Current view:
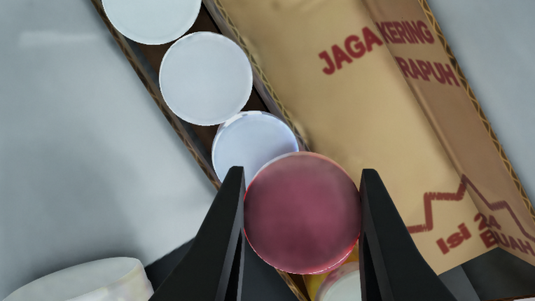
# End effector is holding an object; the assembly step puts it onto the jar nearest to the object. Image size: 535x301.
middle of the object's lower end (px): (301, 208)
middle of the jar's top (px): (317, 236)
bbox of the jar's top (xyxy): [278, 197, 356, 274]
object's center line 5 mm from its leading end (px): (302, 212)
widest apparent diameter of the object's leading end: 116 px
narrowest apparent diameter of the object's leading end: 113 px
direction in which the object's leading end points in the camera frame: [0.05, -0.09, 0.99]
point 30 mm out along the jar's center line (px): (348, 274)
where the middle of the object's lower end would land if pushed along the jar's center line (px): (282, 185)
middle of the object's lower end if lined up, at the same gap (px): (340, 265)

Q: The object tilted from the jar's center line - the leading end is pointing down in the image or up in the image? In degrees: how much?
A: 7° down

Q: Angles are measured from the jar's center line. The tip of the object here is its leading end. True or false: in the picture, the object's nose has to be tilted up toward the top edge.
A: True

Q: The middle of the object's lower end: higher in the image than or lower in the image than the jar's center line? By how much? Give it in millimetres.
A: 17 mm higher

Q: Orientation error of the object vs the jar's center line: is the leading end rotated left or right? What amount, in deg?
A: 14° right

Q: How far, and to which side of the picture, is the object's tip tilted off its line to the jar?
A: 14° to the right

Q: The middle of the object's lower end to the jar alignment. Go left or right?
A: right
